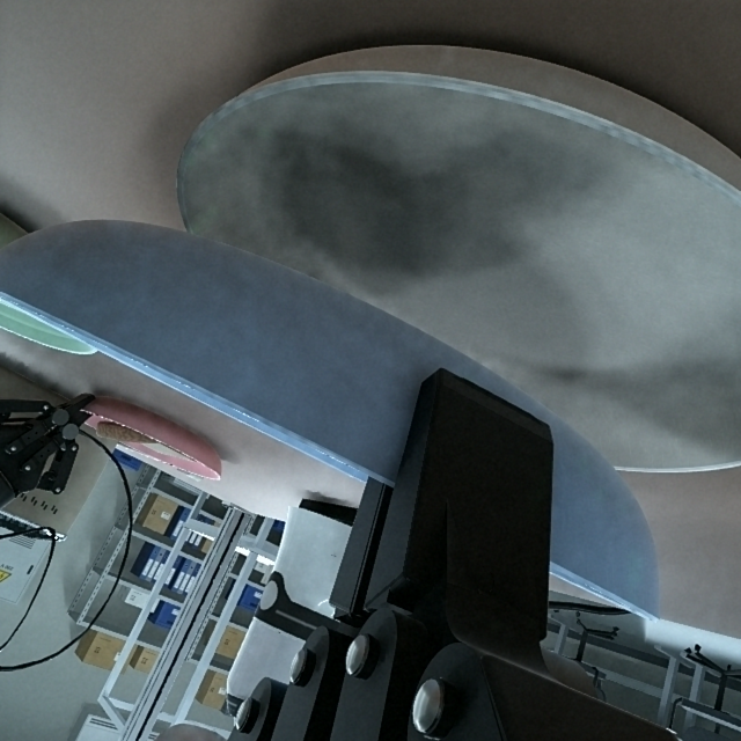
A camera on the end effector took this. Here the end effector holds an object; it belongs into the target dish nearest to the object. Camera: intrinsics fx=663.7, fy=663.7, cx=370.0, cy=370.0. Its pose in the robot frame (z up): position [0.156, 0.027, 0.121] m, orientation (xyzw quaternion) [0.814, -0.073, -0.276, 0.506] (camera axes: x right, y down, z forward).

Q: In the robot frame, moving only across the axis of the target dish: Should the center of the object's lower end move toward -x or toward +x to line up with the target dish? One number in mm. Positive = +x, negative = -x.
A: 23
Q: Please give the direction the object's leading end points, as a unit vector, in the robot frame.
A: [0.14, 0.12, -0.98]
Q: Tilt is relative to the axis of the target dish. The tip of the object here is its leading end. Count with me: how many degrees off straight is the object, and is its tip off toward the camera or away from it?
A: 10.2 degrees, toward the camera.
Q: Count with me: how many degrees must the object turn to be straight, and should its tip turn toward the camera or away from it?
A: 10.2 degrees, away from the camera.
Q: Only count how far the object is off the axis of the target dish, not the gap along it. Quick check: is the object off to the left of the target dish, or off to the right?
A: It's off to the left.
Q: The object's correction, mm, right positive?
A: 28 mm
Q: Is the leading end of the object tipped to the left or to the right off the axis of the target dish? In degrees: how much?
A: Right, 3.3°
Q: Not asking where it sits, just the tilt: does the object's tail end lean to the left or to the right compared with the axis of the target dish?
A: Left
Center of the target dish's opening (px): [469, 335]
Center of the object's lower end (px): [358, 363]
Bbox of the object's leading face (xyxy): [118, 218, 610, 475]
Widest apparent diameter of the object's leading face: 545 px
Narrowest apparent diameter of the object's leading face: 95 px
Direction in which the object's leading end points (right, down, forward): [0.44, -0.88, 0.16]
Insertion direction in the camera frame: [0.38, -0.86, 0.34]
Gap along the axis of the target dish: 23 mm
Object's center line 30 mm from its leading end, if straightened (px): [318, 453]
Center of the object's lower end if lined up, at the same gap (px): [444, 401]
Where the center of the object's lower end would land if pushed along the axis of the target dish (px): [386, 299]
